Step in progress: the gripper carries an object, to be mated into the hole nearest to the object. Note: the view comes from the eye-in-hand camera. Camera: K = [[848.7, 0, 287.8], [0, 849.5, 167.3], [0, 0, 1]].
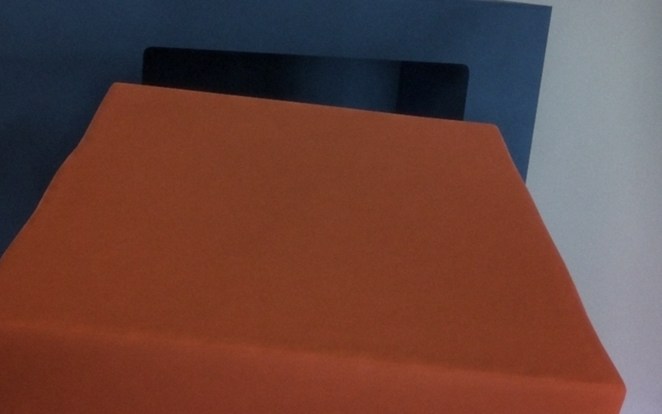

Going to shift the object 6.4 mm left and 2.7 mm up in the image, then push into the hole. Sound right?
Not yet. That move goes the wrong way. Swing the object's back end 16 deg right and 12 deg up in the image, pivoting on its leading end. Shift the object 6.4 mm right and 2.7 mm up in the image. Then push it straight in.

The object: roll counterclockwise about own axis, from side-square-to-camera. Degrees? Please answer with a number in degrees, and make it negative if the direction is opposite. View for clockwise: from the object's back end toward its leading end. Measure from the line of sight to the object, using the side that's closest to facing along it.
-3
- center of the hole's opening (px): (300, 226)
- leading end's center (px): (284, 270)
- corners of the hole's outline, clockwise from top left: (143, 45), (470, 64), (429, 376), (128, 390)
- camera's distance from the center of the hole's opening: 15.8 cm
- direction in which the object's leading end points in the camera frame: [0.03, -0.45, 0.89]
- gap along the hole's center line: 14.0 mm
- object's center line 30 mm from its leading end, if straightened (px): (338, 349)
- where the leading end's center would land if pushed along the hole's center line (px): (266, 243)
